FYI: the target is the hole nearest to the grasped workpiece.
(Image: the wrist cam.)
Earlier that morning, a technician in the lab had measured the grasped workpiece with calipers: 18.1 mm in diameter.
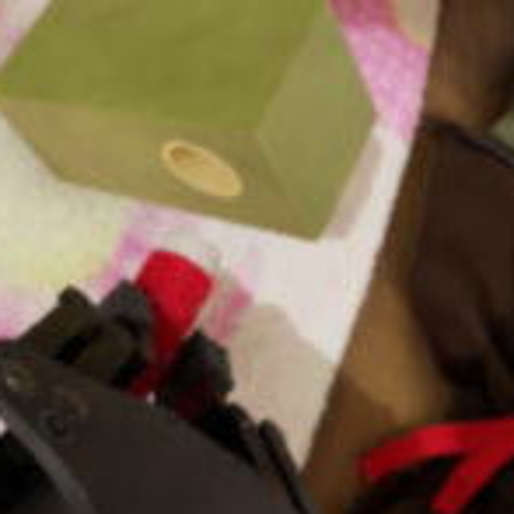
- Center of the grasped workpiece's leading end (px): [196, 244]
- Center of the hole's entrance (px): [201, 170]
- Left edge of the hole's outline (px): [169, 151]
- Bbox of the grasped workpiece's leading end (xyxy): [170, 227, 222, 260]
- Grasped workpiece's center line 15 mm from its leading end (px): [167, 294]
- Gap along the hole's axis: 16.2 mm
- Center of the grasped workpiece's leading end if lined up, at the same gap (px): [170, 222]
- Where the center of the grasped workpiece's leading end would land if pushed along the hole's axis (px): [226, 192]
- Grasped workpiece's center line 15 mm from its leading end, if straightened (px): [166, 294]
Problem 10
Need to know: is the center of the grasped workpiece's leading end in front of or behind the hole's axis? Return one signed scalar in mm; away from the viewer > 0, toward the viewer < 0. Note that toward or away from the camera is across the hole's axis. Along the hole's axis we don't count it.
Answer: +4.6
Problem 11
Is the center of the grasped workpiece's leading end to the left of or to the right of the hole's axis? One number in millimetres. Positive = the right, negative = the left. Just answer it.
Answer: +8.4
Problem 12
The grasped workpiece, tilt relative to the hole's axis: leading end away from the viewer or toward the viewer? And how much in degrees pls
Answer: 0 degrees
